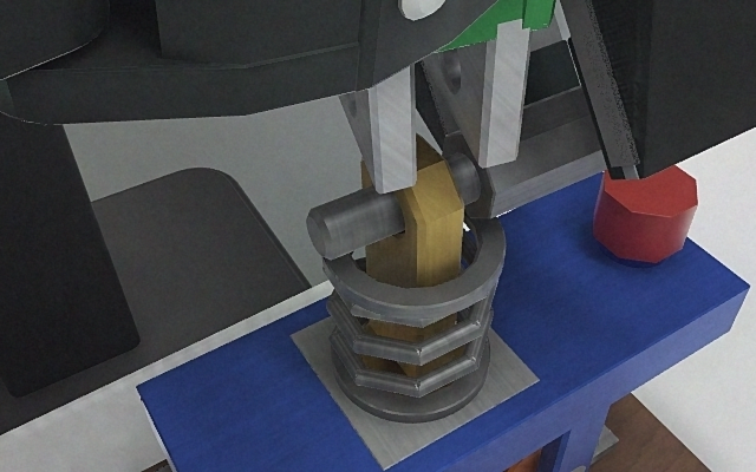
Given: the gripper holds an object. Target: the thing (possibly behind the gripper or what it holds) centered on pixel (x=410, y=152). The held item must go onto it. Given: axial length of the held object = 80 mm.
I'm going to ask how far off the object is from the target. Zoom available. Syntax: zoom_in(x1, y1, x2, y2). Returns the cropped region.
zoom_in(230, 0, 560, 330)
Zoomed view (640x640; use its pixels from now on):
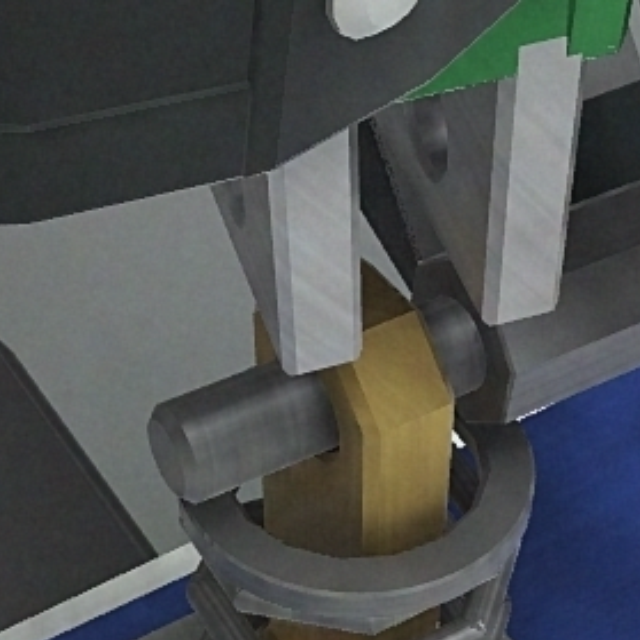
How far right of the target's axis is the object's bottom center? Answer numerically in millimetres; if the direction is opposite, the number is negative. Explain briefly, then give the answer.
Bottom at [365, 226], target at [349, 294]
Gap along the axis ≈ 4.9 mm
Pushed straight on, it lands at [363, 280]
Its miss has a component of 13.5 px right
Scale that way ≈ 13.5 px/mm
Offset = 13.5 / 13.5 = 1.0 mm
Final answer: 1.0
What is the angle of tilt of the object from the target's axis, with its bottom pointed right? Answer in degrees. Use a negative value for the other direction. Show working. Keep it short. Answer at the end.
Bottom at [365, 226]
10 mm back along its center line: [363, 115]
If it were straight, that would be at [368, 105]
The difference has a component of 4.7 px left
At about 14.84 px/mm, that's 4.7 / 14.84 = 0.3 mm
Its upper end leans asin(0.3 / 10) = 2° that way, so its bottom points right
Final answer: 2
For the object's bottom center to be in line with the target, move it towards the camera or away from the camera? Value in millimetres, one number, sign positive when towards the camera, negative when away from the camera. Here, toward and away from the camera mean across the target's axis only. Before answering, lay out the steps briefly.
Bottom at [365, 226], target at [349, 294]
Gap along the axis ≈ 4.9 mm
Pushed straight on, it lands at [363, 280]
Its miss has a component of 14.8 px away from the camera
Scale that way ≈ 8.39 px/mm
Offset = 14.8 / 8.39 = 1.8 mm
Final answer: 1.8
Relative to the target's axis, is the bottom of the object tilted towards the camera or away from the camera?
away
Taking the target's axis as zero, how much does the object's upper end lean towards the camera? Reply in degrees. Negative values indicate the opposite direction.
6
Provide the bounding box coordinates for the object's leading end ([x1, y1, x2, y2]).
[191, 91, 561, 385]
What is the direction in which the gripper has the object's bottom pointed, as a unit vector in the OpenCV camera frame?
[0.05, 0.63, 0.78]
